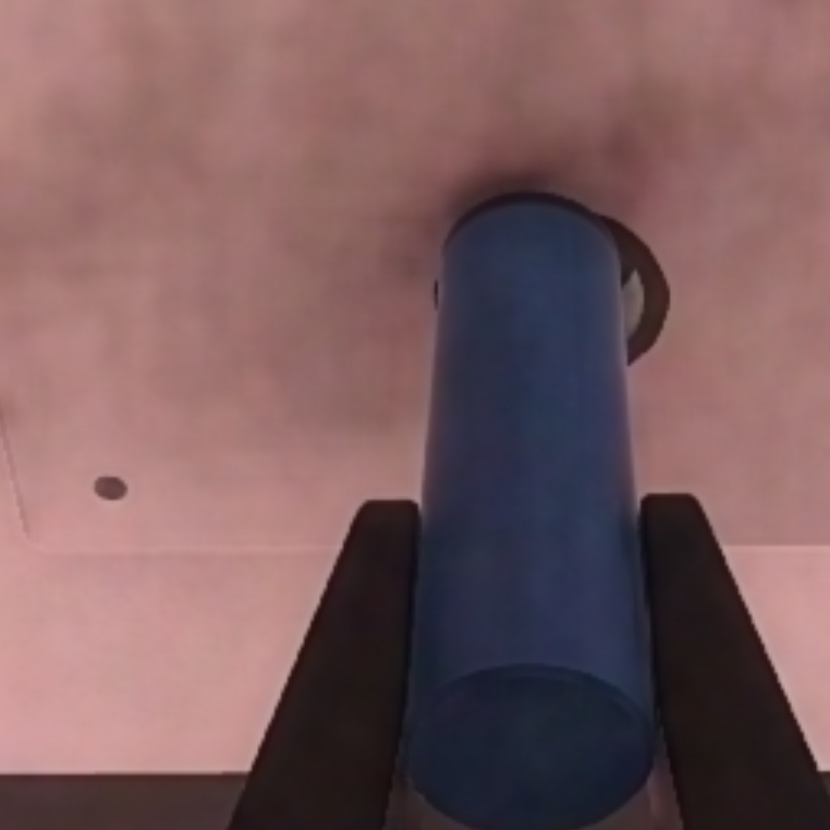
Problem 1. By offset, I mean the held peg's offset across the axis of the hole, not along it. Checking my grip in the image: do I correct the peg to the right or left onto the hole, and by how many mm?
Right, 2 mm

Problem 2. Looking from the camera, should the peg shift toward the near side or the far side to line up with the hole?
Far side

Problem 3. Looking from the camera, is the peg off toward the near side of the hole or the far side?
Near side

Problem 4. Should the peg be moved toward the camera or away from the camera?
away from the camera
